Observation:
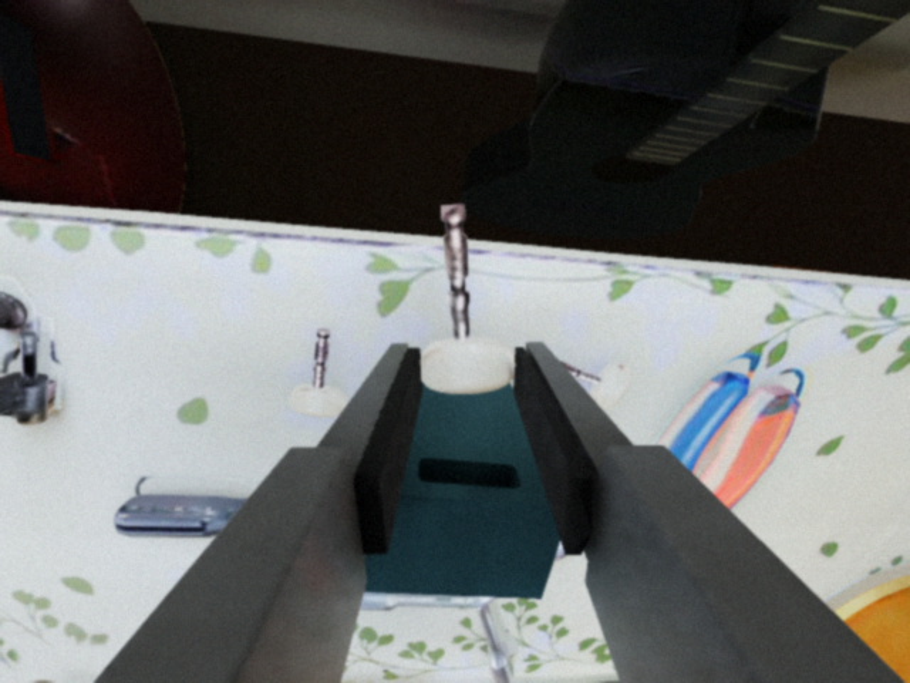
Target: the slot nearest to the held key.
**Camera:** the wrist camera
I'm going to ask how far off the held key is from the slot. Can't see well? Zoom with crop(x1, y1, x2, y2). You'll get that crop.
crop(250, 100, 750, 600)
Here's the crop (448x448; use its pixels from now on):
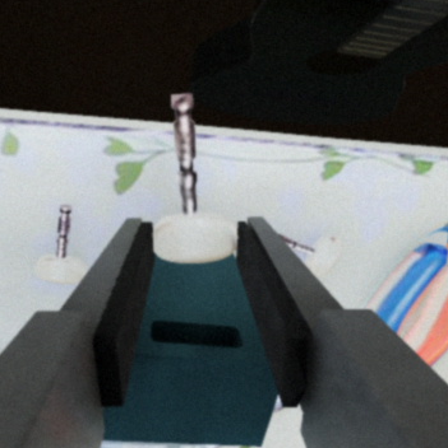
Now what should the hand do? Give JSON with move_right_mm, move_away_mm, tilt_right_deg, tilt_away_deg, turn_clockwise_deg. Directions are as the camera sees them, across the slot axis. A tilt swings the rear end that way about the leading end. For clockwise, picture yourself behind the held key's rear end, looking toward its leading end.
{"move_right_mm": 3.9, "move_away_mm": -7.4, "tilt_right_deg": 12, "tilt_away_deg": 3, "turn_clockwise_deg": -5}
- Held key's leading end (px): [196, 259]
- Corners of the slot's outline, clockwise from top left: [151, 320], [237, 327], [244, 348], [150, 341]
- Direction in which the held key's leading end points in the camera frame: [0.07, 0.94, 0.34]
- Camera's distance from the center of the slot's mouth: 9.2 cm
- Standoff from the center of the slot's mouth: 18.9 mm
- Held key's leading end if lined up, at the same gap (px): [208, 275]
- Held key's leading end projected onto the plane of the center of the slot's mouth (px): [186, 314]
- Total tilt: 13°
